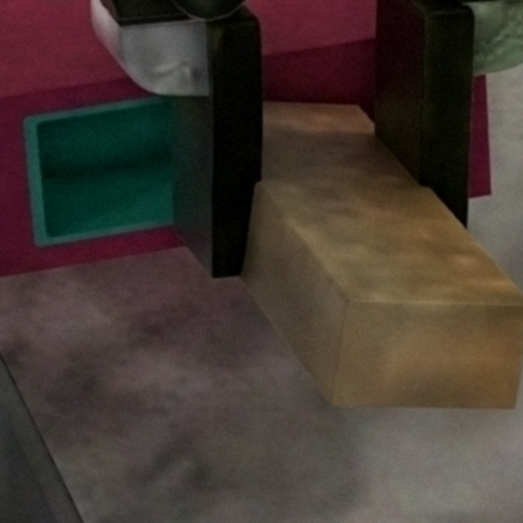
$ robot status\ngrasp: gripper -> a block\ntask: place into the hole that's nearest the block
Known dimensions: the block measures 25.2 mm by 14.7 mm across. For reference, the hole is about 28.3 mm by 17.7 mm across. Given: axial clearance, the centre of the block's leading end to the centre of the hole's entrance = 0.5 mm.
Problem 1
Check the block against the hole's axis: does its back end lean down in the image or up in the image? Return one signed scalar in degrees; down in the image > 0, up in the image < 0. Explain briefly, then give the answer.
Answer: Leading end at (268, 148)
50 mm back along its center line: (372, 280)
If it were straight, that would be at (370, 277)
The difference has a component of 3.1 px down in the image
At about 6.99 px/mm, that's 3.1 / 6.99 = 0.4 mm
Its back end leans asin(0.4 / 50) = 0° that way
Answer: 0
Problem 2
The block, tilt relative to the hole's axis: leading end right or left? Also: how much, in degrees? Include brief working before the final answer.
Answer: Leading end at (268, 148)
50 mm back along its center line: (372, 280)
If it were straight, that would be at (370, 277)
The difference has a component of 2.8 px right
At about 7.28 px/mm, that's 2.8 / 7.28 = 0.4 mm
Its back end leans asin(0.4 / 50) = 0° that way
Answer: 0°
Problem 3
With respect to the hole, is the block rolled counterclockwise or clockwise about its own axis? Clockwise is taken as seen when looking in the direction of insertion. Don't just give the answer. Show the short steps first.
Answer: Across its leading end, its midline runs from (183, 145) to (351, 151)
Matched to the hole, that would run from (183, 163) to (352, 134)
So it's rolled about 12° clockwise
Answer: Clockwise
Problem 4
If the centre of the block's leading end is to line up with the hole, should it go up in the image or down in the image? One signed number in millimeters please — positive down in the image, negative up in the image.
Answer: 0.7
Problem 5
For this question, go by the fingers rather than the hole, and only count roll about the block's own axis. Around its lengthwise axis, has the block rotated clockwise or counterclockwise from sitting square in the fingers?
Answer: Clockwise
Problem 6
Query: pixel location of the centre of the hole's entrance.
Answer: (137, 165)
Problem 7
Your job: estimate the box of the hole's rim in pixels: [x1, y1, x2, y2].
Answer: [35, 91, 237, 238]
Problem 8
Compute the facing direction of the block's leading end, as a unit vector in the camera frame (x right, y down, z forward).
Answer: [-0.27, -0.37, 0.89]
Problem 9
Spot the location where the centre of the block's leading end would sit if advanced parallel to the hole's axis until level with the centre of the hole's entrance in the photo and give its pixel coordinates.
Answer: (267, 147)
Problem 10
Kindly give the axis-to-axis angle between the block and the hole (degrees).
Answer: 1°
